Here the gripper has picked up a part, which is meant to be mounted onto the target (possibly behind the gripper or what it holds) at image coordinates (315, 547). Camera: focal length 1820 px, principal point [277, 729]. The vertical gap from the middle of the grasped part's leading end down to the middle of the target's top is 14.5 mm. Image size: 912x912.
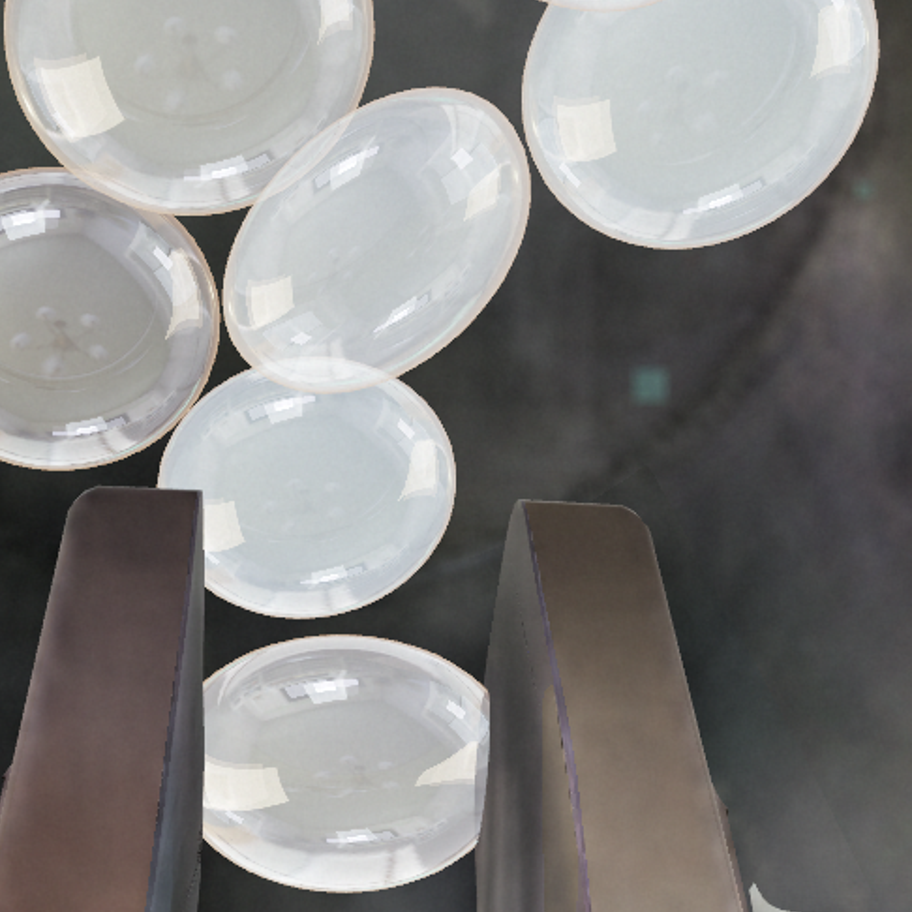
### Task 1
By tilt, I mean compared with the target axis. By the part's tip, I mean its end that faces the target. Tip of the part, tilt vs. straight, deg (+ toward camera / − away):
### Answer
7°
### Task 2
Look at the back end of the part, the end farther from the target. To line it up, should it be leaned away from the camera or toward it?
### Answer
Toward it
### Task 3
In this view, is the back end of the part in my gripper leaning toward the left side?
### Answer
Yes
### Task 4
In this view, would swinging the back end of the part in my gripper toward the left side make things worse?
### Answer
Yes
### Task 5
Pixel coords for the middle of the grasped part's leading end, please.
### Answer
[342, 715]
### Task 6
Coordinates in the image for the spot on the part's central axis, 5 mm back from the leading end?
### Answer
[341, 789]
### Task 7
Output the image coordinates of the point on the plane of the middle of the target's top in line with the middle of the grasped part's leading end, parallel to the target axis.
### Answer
[316, 549]
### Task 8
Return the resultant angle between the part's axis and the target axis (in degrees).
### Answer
11°
